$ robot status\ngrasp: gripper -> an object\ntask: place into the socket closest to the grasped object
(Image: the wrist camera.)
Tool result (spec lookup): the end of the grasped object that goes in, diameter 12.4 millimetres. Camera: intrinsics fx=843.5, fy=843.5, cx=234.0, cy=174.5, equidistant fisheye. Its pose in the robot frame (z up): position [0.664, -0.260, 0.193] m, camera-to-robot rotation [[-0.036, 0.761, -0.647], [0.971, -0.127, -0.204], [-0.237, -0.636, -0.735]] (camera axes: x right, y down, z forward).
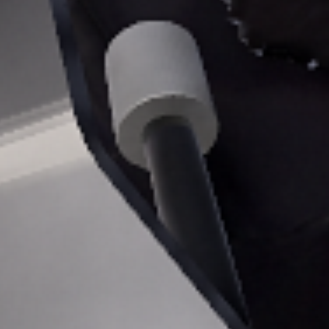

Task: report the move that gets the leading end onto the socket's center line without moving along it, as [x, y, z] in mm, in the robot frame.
[0.4, -1.6, -9.1]

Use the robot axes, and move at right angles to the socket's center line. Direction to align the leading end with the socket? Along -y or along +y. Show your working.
Move right ≈ -0.3 mm, along [-0.24, 0.96, -0.14]
Move to the far side ≈ 9.2 mm, along [0.04, -0.14, -0.99]
y: -0.3 × 0.96 + 9.2 × -0.14 = -1.6 mm
Final answer: -y

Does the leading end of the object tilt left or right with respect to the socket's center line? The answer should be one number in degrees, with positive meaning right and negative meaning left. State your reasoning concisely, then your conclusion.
Leading end at [171, 144]
30 mm back along its center line: [195, 243]
If it were straight, that would be at [193, 244]
The difference has a component of 2.8 px right
At about 4.89 px/mm, that's 2.8 / 4.89 = 0.6 mm
Its rear end leans asin(0.6 / 30) = 1° that way, so its leading end points left
Final answer: -1

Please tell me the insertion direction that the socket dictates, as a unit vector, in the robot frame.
[-0.97, -0.24, 0.00]

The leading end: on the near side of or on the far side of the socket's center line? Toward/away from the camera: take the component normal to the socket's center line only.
Near side

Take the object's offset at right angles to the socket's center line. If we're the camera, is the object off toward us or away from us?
toward us

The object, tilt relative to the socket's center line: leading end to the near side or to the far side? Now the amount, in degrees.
Far side, 1°

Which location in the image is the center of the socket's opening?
[167, 134]

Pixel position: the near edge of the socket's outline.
[163, 114]

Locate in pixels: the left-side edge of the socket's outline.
[141, 139]

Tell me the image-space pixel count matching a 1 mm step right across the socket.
4.0

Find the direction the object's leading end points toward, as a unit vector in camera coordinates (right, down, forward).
[-0.22, -0.70, 0.68]

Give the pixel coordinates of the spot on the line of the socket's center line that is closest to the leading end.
[175, 172]

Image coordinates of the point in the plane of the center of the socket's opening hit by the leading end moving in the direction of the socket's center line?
[163, 106]

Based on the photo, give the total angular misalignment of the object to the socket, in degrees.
1°
